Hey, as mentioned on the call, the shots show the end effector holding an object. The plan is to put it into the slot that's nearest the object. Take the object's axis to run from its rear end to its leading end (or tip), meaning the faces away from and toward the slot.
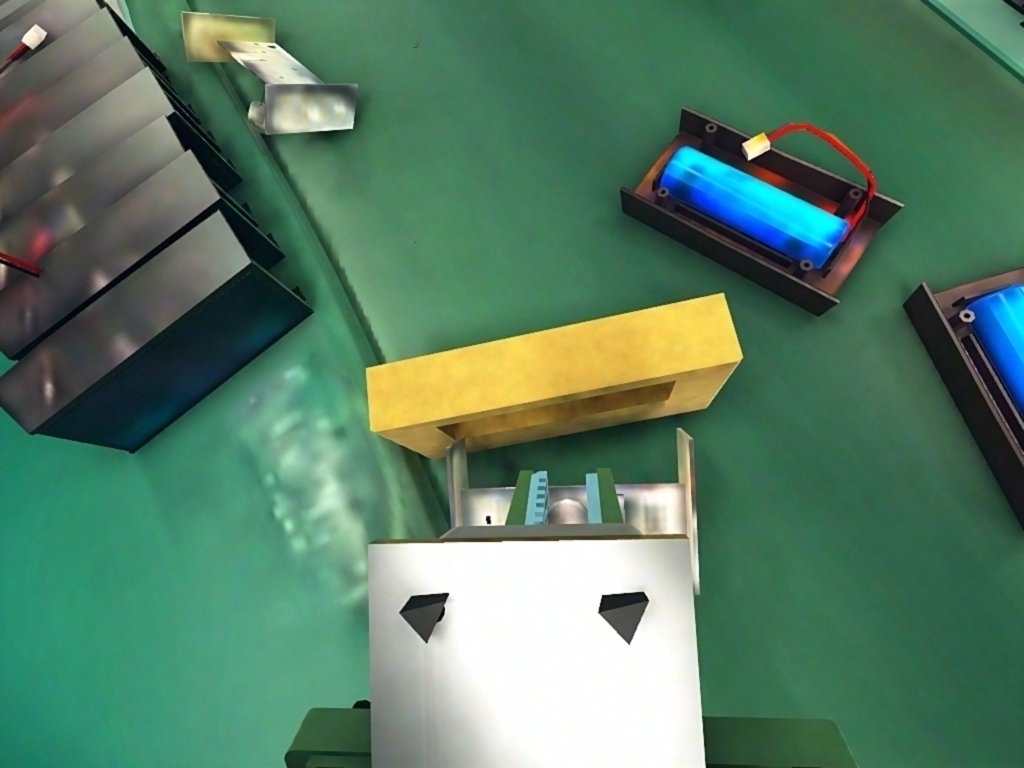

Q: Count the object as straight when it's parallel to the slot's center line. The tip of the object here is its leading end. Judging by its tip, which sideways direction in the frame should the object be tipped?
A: Left
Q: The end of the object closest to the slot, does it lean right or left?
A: It leans right.
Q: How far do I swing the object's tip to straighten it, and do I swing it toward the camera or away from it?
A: 21°, away from the camera
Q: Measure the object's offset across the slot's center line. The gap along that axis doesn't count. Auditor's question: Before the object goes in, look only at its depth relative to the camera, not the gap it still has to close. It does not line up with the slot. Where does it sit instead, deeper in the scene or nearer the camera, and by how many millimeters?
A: Nearer the camera, 3 mm
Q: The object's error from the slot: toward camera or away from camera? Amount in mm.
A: Toward camera, 3 mm.
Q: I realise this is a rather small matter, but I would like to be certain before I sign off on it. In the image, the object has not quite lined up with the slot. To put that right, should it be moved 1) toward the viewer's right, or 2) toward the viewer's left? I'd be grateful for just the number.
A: 2
